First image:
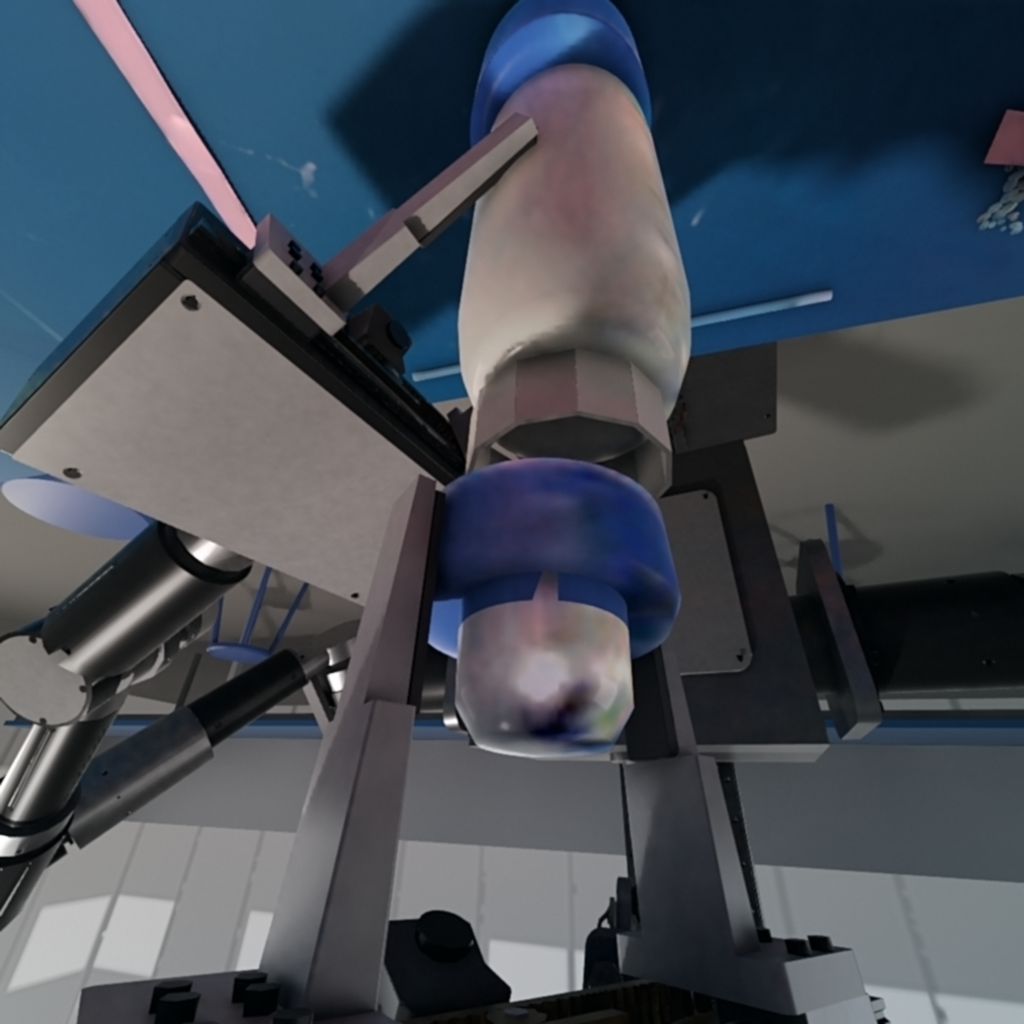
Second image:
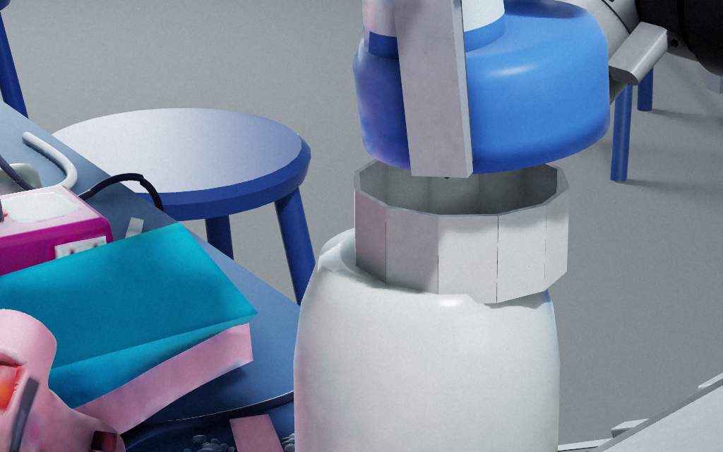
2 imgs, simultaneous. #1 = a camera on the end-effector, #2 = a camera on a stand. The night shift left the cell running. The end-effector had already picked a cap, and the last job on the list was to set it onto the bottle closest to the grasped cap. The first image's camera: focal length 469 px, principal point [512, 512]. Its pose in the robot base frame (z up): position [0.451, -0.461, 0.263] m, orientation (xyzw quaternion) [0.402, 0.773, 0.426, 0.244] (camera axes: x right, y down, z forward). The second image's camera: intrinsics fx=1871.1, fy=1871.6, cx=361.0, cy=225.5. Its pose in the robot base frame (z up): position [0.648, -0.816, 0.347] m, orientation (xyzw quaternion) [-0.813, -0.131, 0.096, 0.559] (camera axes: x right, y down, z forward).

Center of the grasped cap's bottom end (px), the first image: [541, 538]
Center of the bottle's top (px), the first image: [567, 482]
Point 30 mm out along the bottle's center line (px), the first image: [570, 590]
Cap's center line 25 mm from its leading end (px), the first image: [542, 632]
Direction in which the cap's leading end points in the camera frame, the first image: [0.03, -0.80, 0.60]
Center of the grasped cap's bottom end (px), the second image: [485, 129]
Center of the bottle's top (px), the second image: [460, 179]
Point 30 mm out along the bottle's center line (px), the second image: [461, 62]
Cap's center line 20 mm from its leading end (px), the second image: [479, 50]
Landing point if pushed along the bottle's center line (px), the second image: [485, 186]
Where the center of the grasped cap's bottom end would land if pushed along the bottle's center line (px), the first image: [541, 491]
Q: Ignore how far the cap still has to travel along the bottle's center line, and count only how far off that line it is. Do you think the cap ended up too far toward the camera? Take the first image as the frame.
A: No
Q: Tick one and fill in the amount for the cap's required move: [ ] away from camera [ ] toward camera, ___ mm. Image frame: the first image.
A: Toward camera, 3.8 mm
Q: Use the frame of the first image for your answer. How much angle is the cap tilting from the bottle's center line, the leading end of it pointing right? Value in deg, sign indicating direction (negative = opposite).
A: -1
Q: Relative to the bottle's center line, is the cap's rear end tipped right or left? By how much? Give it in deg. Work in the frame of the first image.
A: 1° right
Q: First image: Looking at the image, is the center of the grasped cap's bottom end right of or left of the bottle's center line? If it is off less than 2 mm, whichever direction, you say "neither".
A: Left
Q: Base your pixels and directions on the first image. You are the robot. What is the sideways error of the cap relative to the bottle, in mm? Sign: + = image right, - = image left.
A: -6.9 mm
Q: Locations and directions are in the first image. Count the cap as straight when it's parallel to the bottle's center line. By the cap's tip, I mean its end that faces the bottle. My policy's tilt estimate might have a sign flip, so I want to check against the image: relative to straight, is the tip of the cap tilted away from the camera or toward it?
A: The tip is tilted away from the camera.
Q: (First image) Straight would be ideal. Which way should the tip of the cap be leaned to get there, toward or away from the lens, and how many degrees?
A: Toward the lens, 6°
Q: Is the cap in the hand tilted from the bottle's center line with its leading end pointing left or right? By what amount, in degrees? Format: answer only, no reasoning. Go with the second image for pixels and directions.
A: 5° right
